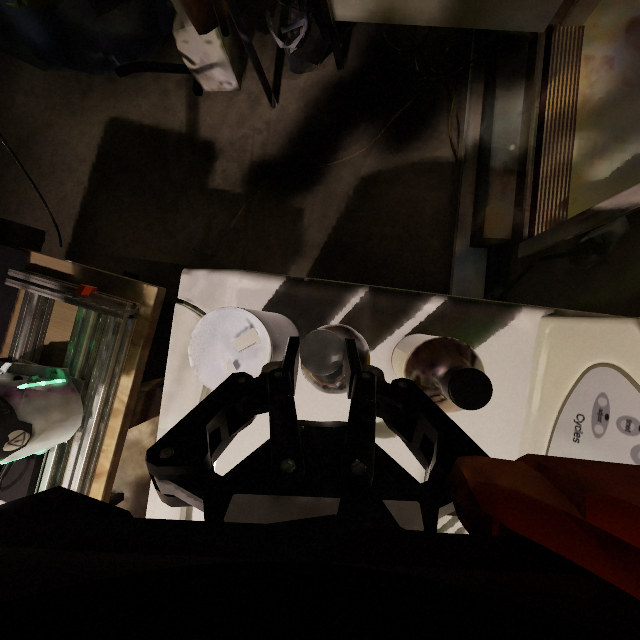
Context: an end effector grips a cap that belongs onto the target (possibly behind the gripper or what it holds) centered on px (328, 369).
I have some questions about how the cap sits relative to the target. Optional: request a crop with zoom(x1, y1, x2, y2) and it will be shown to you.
zoom(260, 280, 380, 400)
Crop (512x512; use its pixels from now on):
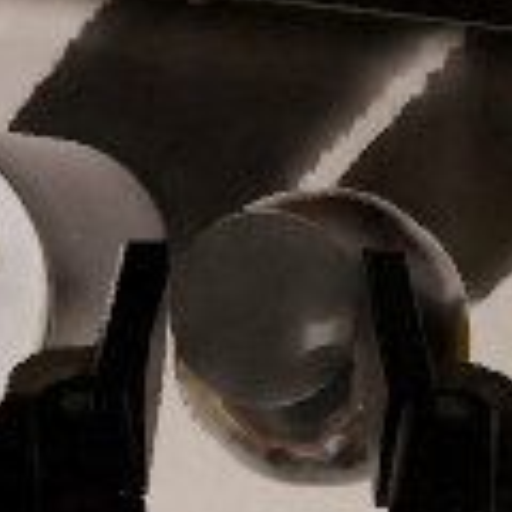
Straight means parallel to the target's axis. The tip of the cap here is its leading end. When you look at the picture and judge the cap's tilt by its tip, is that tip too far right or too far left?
The tip is too far left.
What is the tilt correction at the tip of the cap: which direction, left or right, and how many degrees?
Right, 9°
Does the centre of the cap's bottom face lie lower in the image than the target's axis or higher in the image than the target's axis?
higher
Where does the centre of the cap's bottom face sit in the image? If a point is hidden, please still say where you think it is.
(263, 299)
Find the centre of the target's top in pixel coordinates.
(290, 380)
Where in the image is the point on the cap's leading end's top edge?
(263, 207)
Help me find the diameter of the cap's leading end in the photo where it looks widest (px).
184 px
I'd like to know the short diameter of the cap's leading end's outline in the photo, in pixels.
181 px
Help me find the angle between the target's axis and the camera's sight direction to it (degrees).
10°
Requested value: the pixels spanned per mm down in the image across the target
5.8
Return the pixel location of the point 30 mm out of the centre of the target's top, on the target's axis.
(269, 410)
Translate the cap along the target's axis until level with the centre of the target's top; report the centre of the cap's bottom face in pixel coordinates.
(267, 296)
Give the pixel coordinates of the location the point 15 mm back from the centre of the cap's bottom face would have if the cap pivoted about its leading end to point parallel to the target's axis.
(250, 307)
